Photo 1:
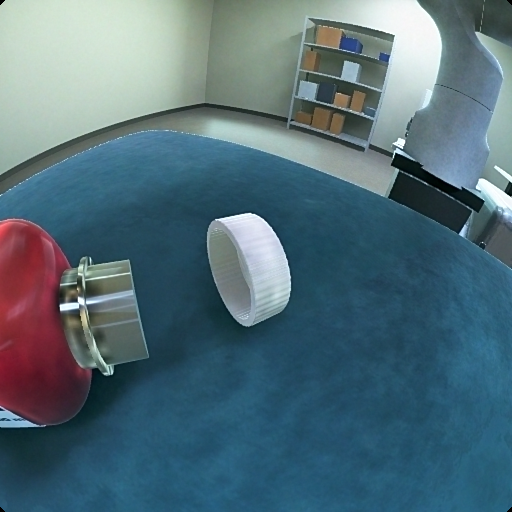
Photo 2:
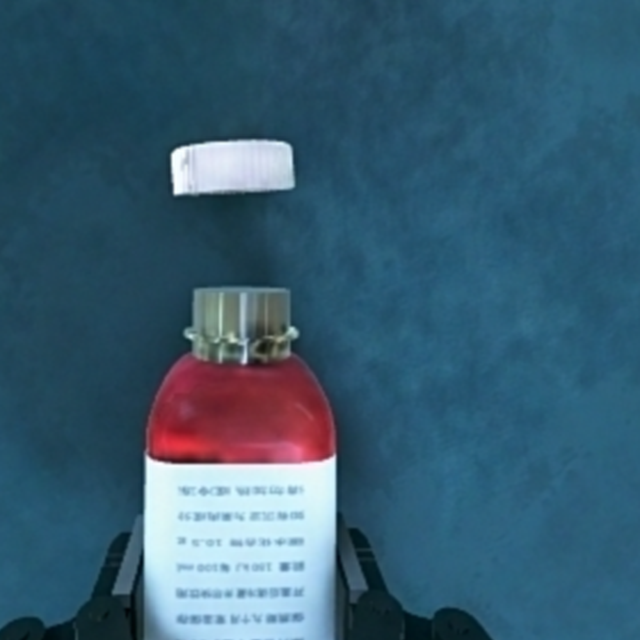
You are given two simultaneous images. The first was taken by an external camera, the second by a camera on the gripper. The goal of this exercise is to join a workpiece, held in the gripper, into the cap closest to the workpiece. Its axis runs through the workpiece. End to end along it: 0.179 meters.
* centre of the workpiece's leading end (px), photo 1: (137, 308)
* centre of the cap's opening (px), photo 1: (227, 274)
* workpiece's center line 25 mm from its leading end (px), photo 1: (68, 320)
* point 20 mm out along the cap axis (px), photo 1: (173, 292)
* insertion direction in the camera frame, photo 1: [0.86, -0.27, 0.44]
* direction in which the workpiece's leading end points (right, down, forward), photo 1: [0.87, -0.14, 0.47]
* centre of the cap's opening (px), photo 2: (234, 191)
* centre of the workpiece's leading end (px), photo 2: (241, 289)
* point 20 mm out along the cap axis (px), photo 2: (238, 251)
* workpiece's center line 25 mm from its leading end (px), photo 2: (241, 362)
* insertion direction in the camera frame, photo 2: [-0.06, -0.99, -0.10]
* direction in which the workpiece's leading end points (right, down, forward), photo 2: [0.01, -1.00, 0.02]
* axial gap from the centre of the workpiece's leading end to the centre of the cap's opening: 3.36 cm
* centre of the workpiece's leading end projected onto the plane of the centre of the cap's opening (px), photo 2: (235, 191)
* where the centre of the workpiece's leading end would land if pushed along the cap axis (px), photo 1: (227, 279)
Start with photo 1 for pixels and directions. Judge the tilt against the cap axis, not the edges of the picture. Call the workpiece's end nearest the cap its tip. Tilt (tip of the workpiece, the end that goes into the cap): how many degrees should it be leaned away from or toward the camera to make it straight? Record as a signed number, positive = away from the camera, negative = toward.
-3°
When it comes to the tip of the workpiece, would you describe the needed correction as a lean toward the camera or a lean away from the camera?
Toward
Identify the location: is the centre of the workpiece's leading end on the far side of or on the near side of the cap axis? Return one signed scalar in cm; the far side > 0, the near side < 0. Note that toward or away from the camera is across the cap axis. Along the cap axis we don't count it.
0.13
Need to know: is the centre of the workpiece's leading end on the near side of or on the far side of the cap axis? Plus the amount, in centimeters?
far side, 0.13 cm
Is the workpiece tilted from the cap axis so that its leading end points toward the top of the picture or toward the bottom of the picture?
down
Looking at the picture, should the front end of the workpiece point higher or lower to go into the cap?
higher
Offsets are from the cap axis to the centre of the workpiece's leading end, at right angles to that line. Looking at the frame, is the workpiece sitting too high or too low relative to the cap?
Too low
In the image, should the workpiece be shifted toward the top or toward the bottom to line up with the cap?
Toward the top
